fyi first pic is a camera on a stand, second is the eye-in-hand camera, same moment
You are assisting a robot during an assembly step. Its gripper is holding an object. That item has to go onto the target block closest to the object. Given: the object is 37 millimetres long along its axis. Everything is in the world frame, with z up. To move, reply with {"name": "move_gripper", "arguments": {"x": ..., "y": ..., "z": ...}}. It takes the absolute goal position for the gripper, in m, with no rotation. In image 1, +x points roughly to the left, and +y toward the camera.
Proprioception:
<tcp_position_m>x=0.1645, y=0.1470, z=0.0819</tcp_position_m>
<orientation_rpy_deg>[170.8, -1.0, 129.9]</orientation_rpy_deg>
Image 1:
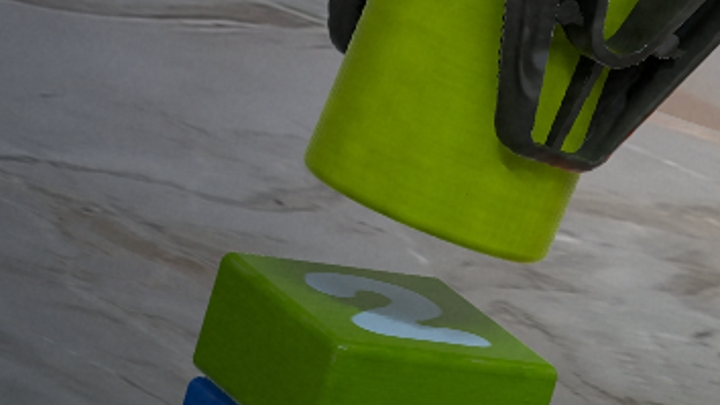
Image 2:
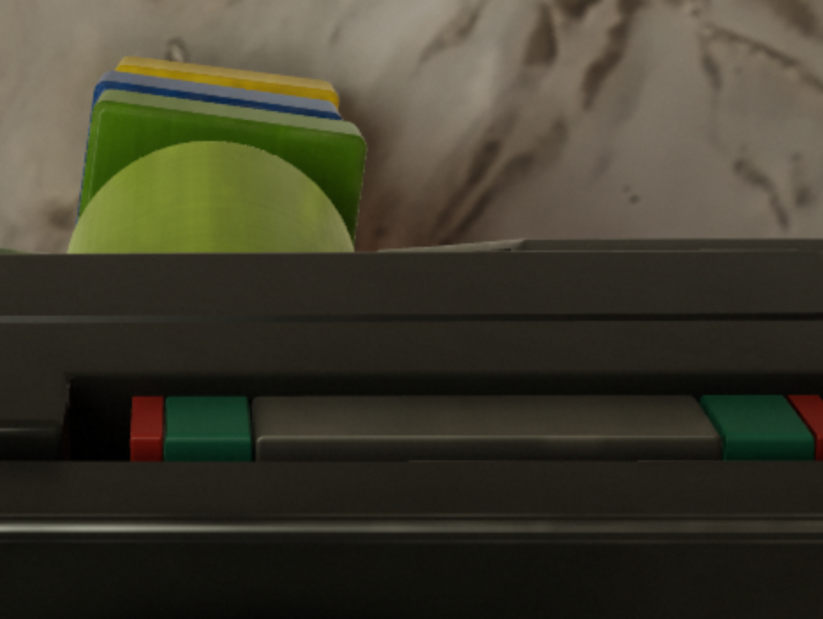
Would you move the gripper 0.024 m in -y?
{"name": "move_gripper", "arguments": {"x": 0.1645, "y": 0.1230, "z": 0.0819}}
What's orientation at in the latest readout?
[170.8, -1.0, 129.9]
